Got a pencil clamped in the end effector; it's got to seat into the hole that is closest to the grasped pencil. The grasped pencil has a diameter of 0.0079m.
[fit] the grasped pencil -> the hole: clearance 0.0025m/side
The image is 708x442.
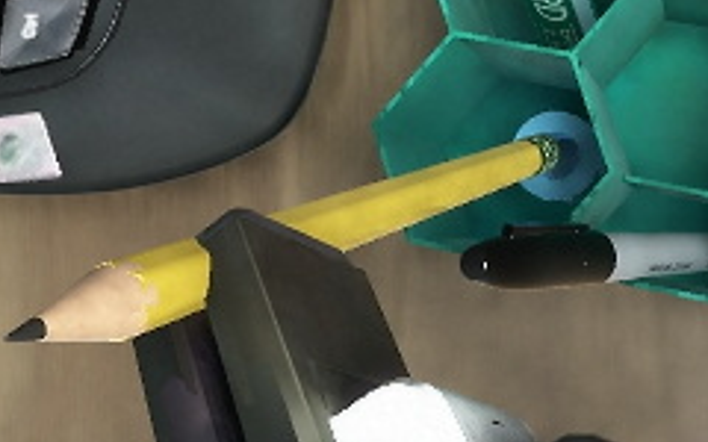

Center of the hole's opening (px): (555, 155)
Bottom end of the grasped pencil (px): (542, 152)
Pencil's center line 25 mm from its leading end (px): (509, 163)
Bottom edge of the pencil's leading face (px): (543, 171)
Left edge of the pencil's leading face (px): (523, 152)
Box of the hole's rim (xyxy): [532, 131, 579, 179]
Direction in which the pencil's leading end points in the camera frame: [0.30, -0.04, 0.95]
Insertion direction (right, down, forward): [0.18, 0.11, 0.98]
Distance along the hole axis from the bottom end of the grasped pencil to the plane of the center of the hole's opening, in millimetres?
Hard to tell from nearly end-on: about 79 to 117 mm. A look from the side would settle it.
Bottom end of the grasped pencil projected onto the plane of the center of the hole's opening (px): (584, 173)
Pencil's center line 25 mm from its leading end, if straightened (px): (525, 143)
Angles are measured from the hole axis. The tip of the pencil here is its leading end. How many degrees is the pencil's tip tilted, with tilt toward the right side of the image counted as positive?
7°
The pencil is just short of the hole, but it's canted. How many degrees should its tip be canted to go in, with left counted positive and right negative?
+7°
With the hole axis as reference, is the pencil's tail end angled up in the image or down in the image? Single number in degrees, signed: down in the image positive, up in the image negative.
8
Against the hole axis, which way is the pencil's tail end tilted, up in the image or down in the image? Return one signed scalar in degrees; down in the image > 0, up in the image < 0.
8
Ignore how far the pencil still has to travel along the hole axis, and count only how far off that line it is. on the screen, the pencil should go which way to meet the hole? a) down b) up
b
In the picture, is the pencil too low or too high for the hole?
It's too low in the picture.
